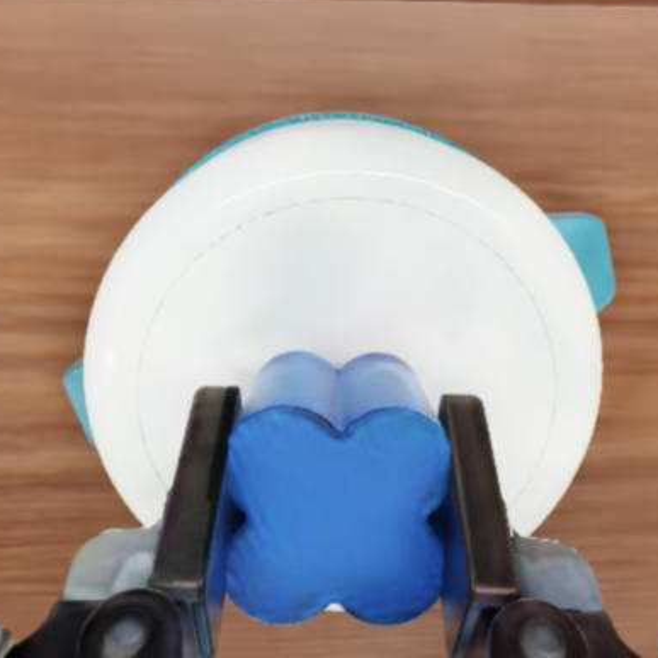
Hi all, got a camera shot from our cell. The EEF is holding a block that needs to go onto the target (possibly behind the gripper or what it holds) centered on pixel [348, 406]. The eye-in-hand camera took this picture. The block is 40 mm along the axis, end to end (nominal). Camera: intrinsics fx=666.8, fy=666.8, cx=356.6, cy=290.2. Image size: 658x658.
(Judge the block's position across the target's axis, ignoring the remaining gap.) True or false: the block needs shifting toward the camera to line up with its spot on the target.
True
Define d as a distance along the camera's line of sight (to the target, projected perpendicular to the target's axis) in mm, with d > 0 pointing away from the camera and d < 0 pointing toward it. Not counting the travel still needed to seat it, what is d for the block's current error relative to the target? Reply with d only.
5
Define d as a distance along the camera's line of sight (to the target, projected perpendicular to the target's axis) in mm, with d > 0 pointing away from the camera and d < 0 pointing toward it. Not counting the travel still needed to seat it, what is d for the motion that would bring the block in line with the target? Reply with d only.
-5
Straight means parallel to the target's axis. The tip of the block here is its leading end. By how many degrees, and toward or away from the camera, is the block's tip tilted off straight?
9 degrees, away from the camera.
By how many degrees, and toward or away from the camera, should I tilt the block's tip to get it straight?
9 degrees, toward the camera.
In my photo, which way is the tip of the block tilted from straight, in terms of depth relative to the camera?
Away from the camera
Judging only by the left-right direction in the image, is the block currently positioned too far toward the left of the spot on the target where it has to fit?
Yes
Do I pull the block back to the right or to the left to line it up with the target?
right
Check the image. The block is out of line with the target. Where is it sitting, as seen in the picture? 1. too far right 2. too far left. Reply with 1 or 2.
2
